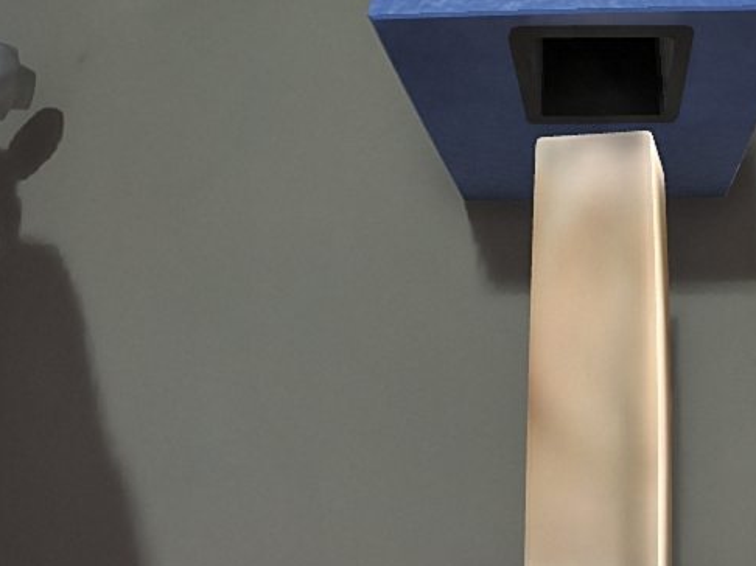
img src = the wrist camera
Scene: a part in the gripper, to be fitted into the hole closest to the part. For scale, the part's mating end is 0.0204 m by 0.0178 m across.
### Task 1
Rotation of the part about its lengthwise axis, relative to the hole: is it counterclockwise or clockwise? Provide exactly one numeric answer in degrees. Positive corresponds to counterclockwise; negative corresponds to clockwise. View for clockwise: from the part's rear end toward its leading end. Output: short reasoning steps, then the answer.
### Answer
Across its leading end, its midline runs from (550, 156) to (658, 149)
Matched to the hole, that would run from (549, 153) to (658, 152)
So it's rolled about 10° counterclockwise
Answer: 10
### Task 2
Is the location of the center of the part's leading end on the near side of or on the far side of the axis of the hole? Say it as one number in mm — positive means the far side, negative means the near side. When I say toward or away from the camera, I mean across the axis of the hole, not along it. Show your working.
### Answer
Leading end at (603, 153), hole at (601, 80)
Gap along the axis ≈ 14.3 mm
Pushed straight in, it lands at (602, 77)
Its miss has a component of 2.7 px to the near side
Scale that way ≈ 3.07 px/mm
Offset = 2.7 / 3.07 = 0.9 mm
Answer: -0.9
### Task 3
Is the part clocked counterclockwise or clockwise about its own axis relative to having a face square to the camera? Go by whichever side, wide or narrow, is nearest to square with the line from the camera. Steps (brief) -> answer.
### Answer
Across its leading end, its midline runs from (550, 156) to (658, 149)
Square to the camera, that would run from (549, 153) to (658, 152)
So it's rolled about 10° counterclockwise
Answer: counterclockwise
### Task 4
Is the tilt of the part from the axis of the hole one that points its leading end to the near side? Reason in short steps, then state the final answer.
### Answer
If it were straight, the part would be seen about 65° from end-on
It's seen about 70° from end-on
Its rear end leans 70 - 65 = 5° to the far side, so its leading end points to the near side
Answer: yes
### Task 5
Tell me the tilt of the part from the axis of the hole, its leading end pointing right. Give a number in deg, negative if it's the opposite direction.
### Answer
1
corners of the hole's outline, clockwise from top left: (526, 38), (675, 34), (663, 115), (541, 117)
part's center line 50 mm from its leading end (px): (602, 473)
